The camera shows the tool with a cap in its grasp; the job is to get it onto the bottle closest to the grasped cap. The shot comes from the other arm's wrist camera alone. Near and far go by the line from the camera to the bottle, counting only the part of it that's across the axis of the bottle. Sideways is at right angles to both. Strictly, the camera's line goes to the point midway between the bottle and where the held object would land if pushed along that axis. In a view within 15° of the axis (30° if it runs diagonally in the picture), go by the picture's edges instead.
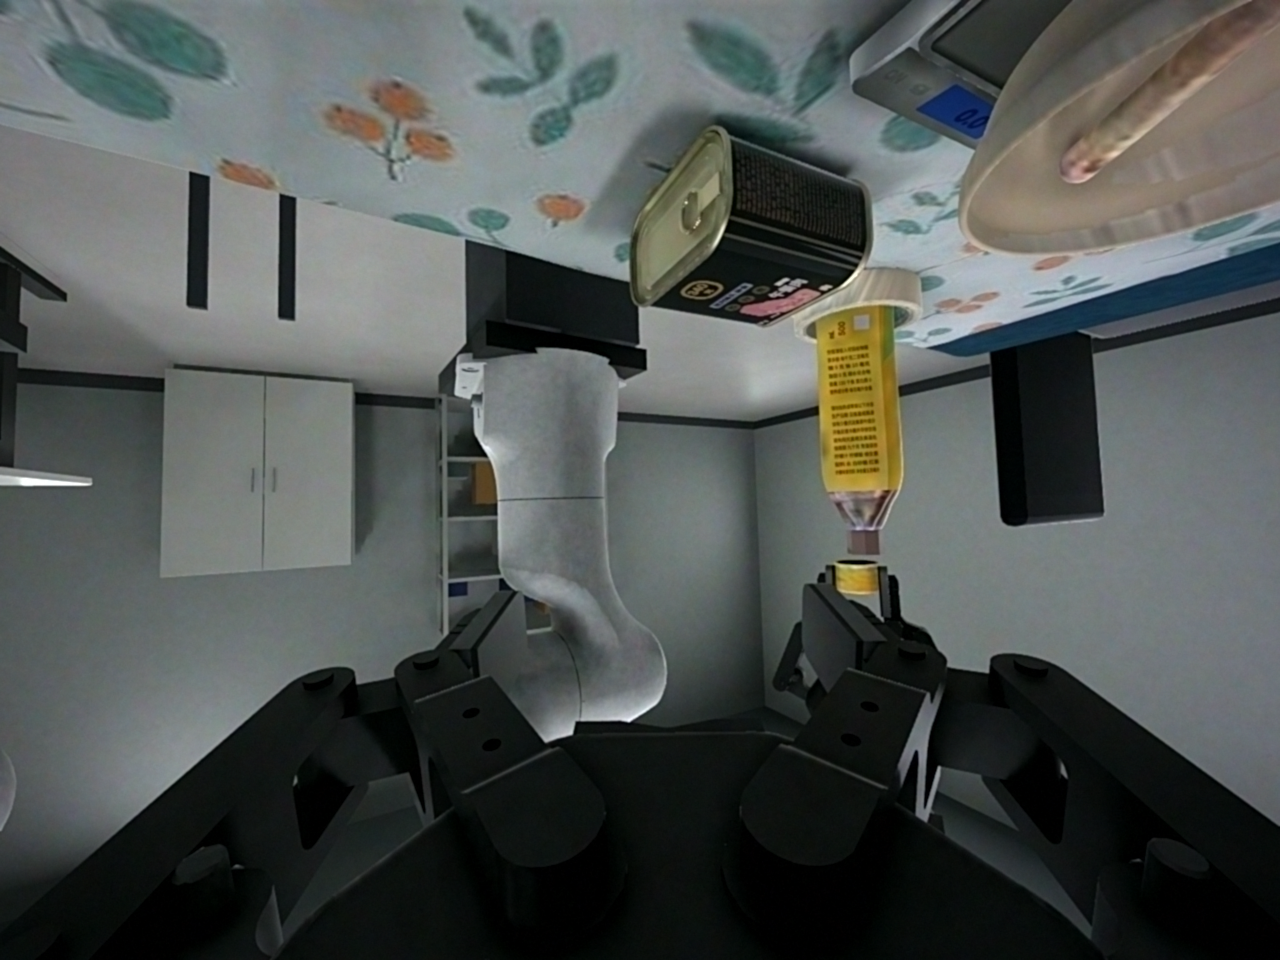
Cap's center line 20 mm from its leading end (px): [857, 587]
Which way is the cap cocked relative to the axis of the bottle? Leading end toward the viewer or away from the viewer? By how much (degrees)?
Toward, 1.0°
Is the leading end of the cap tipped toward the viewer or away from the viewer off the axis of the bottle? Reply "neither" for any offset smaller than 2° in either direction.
neither
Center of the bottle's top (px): [866, 553]
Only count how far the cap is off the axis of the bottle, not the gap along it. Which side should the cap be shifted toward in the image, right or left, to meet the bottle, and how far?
Right, 7.5 mm
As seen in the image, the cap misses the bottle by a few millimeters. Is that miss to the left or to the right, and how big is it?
To the left, 7.5 mm
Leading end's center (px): [856, 562]
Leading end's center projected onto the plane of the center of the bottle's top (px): [855, 553]
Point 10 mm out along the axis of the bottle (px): [866, 566]
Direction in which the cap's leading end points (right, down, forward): [-0.04, -1.00, 0.04]
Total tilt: 1.2°
